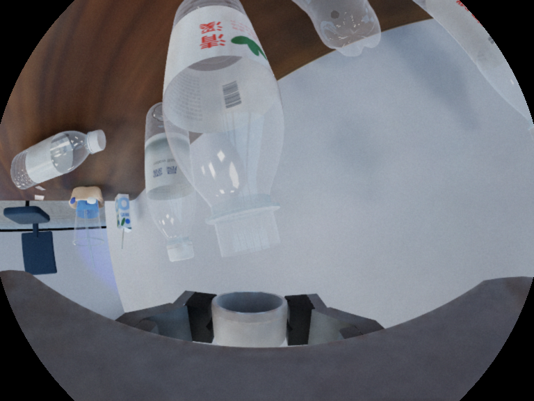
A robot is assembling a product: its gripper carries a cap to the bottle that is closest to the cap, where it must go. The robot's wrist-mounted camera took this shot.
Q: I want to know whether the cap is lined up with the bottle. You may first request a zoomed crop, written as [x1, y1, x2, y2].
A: [130, 140, 330, 340]
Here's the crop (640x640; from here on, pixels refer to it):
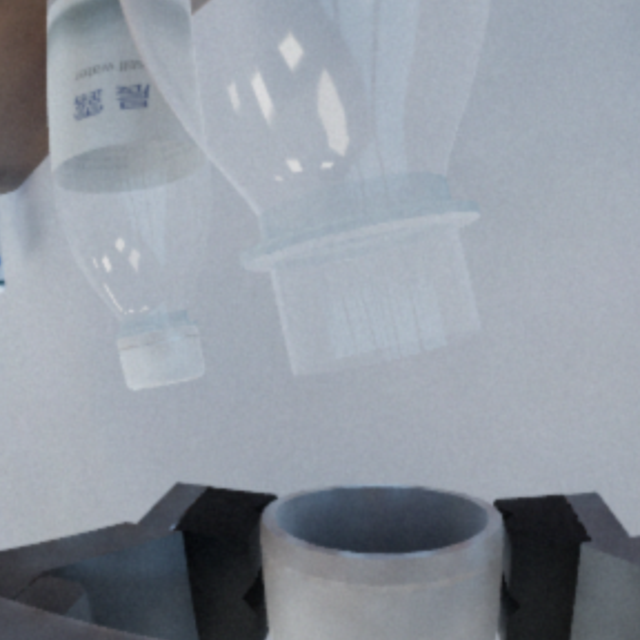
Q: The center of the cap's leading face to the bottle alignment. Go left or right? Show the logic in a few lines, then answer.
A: Leading end at (381,515), bottle at (363,247)
Gap along the axis ≈ 34.8 mm
Pushed straight on, it lands at (316,253)
Its miss has a component of 46.7 px left
Scale that way ≈ 7.59 px/mm
Offset = 46.7 / 7.59 = 6.2 mm
So: right
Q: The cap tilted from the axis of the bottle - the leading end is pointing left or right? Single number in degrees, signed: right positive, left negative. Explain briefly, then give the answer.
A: Leading end at (381,515)
10 mm back along its center line: (382,583)
If it were straight, that would be at (401,580)
The difference has a component of 18.7 px left
At about 7.57 px/mm, that's 18.7 / 7.57 = 2.5 mm
Its rear end leans asin(2.5 / 10) = 14° that way, so its leading end points right
So: 14
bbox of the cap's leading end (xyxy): [260, 483, 503, 560]
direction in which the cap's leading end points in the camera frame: [0.01, -0.98, 0.20]
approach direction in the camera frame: [-0.24, -0.96, 0.16]
